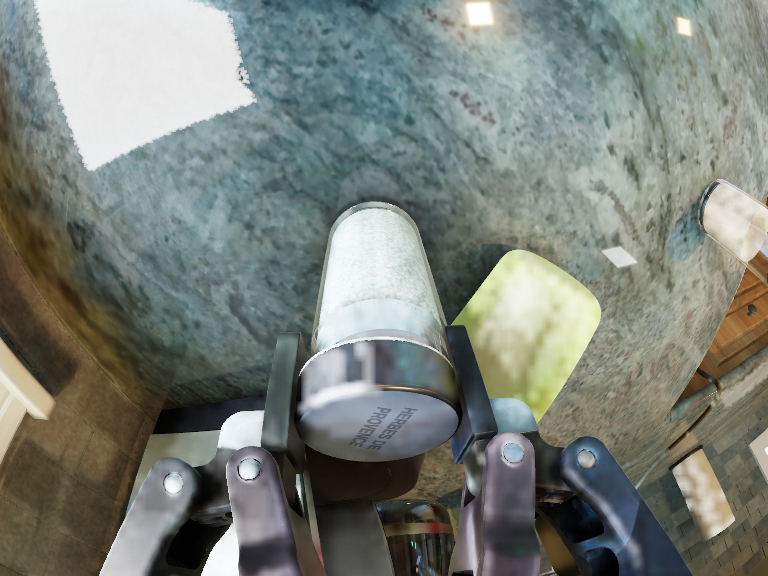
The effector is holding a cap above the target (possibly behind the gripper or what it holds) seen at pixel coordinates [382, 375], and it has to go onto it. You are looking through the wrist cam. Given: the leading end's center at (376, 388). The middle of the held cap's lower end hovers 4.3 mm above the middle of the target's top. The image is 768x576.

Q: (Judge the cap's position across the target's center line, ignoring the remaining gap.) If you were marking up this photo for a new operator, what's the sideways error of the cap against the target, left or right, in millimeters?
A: Left, 2.0 mm
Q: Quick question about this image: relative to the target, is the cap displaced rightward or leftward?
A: It's displaced leftward.
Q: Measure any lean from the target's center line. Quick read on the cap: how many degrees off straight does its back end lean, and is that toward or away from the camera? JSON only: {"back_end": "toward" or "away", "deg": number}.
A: {"back_end": "away", "deg": 3}
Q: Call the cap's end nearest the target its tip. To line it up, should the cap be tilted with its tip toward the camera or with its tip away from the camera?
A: Tilt it 3° with its tip away from the camera.
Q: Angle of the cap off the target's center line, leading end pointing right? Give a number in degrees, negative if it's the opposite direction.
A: 0
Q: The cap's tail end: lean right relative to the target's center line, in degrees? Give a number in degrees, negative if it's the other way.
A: 0
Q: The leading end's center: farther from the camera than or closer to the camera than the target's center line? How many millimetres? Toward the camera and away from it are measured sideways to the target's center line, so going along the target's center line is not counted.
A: 0.2 mm farther
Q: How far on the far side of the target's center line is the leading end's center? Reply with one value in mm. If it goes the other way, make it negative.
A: 0.2
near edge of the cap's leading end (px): (372, 335)
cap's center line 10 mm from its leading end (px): (378, 418)
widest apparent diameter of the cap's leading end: 156 px
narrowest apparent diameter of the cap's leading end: 88 px
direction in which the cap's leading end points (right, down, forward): [-0.05, -0.63, 0.77]
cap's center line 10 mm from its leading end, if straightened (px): (378, 417)
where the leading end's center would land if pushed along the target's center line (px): (375, 376)
